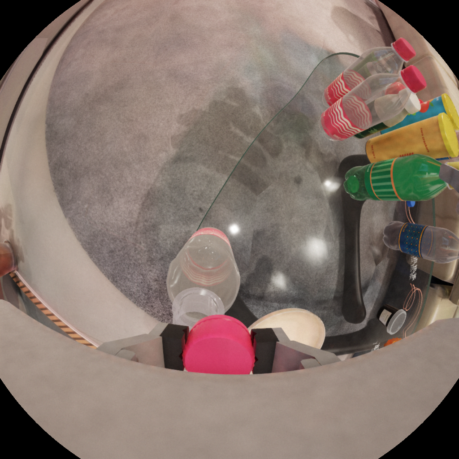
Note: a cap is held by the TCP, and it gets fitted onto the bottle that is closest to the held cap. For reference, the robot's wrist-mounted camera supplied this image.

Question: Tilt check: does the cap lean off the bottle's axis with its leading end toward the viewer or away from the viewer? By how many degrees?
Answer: away, 10.8°

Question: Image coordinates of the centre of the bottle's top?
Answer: x=195, y=327

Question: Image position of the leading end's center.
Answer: x=219, y=342

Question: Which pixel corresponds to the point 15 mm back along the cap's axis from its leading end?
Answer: x=218, y=358

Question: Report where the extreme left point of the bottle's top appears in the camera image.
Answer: x=172, y=325

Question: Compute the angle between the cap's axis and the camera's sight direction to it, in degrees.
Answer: 30.5°

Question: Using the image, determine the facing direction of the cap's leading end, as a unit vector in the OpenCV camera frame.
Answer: [-0.02, 0.07, 1.00]

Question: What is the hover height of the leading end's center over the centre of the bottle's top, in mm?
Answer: 11 mm

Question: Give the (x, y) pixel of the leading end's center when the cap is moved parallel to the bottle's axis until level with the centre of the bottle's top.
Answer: x=219, y=329

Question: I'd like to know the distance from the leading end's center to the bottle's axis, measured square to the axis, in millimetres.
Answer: 13 mm
